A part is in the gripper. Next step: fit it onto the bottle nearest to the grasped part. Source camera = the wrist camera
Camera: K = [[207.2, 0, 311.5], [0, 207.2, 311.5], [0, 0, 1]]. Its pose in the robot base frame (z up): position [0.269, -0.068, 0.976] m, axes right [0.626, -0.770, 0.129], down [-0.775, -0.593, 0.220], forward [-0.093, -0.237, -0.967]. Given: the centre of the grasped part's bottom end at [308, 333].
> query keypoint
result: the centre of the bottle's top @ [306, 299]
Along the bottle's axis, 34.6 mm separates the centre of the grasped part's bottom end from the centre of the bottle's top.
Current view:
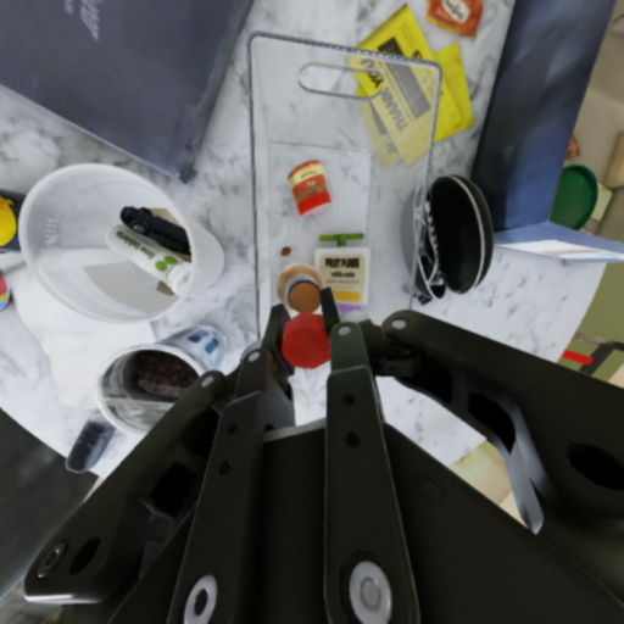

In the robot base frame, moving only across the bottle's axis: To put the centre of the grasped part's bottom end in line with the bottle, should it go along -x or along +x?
+x
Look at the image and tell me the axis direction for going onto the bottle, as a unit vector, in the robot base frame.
[0.00, 0.00, -1.00]
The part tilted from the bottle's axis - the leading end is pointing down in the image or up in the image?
Up
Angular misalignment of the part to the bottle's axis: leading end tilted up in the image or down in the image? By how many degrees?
Up, 14 deg
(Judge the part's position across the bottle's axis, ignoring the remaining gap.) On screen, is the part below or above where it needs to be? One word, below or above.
below
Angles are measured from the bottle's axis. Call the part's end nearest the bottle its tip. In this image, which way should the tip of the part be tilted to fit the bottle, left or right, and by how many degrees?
Left, 7 degrees
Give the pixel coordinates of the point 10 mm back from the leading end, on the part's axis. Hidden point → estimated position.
[307, 345]
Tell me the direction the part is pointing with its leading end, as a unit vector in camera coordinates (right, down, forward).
[0.01, -0.44, 0.90]
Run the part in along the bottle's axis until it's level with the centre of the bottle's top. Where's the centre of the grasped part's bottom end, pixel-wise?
[302, 316]
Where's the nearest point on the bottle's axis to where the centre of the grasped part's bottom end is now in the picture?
[313, 310]
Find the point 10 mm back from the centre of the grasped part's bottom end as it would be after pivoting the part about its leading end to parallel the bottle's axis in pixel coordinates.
[310, 340]
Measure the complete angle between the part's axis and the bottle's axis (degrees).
16 deg
